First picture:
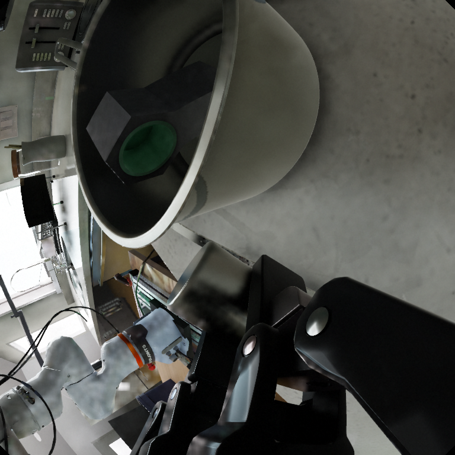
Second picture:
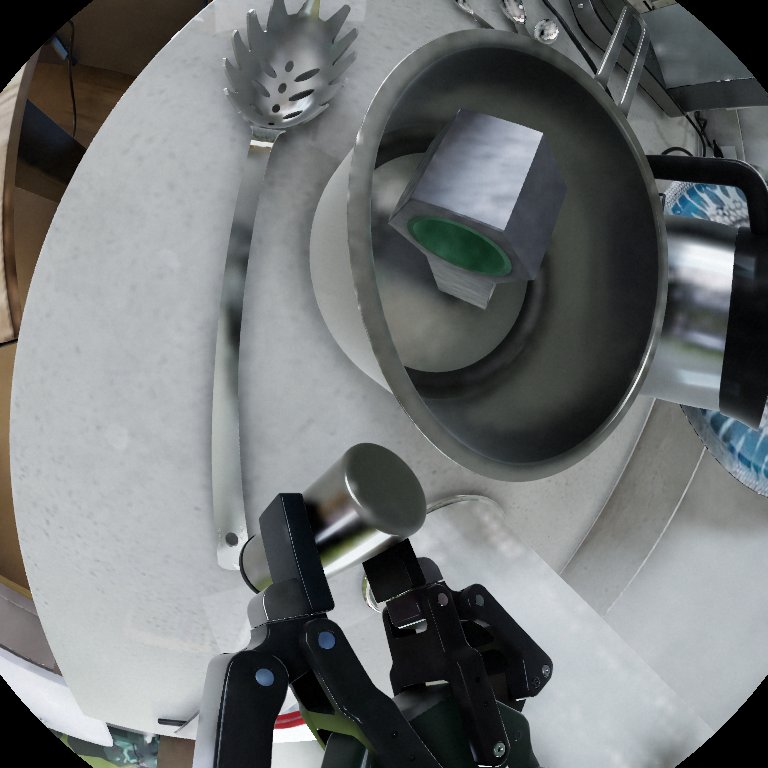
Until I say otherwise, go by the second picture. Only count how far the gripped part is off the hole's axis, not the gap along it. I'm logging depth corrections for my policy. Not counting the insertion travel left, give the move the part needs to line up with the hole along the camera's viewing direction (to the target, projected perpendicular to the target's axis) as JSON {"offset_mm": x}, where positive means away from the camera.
{"offset_mm": 25}
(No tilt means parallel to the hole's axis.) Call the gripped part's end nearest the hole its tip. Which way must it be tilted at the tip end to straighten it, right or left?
left
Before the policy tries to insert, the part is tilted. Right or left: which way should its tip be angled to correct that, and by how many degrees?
Left, 18.7 degrees
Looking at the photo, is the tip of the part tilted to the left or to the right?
To the right.
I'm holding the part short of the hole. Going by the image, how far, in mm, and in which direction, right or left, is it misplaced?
13 mm, right
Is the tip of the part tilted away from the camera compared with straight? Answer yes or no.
no
